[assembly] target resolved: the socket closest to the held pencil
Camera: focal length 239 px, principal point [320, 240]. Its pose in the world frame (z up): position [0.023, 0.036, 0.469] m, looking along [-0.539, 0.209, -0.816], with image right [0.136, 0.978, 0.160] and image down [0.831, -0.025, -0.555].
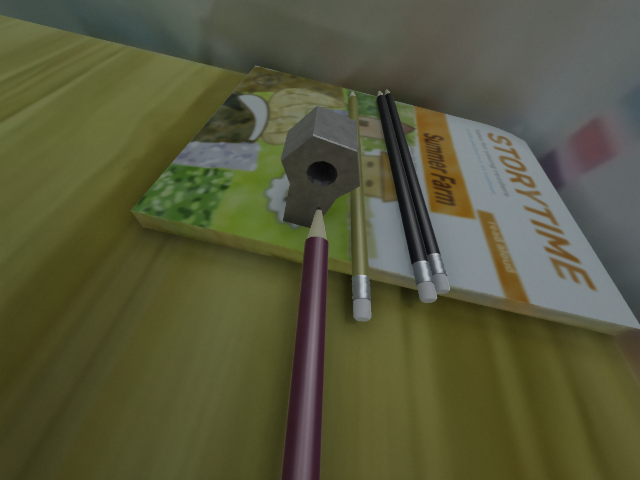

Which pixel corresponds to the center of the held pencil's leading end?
[319, 202]

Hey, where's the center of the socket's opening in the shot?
[321, 174]

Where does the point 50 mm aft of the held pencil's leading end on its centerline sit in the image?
[308, 360]

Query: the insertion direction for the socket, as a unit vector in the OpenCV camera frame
[0.07, -0.82, 0.57]

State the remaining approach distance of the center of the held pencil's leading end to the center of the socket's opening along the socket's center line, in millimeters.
11 mm

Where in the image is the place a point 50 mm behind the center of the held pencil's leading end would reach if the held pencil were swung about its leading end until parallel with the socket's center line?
[304, 359]

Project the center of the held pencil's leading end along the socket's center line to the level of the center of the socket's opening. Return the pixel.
[321, 182]

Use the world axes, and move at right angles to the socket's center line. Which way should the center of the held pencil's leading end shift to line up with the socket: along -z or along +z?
+z

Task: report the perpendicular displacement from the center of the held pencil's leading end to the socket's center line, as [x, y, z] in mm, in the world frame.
[-0.1, -0.5, 3.7]

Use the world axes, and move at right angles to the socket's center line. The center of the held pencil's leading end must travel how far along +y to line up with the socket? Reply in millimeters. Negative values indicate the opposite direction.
0

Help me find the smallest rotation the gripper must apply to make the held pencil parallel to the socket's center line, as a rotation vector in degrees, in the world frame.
[0, -1, -1]

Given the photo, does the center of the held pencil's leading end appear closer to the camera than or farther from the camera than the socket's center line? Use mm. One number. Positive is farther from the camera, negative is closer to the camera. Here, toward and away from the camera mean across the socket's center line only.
+4

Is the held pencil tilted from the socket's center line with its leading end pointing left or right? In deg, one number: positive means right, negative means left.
-1
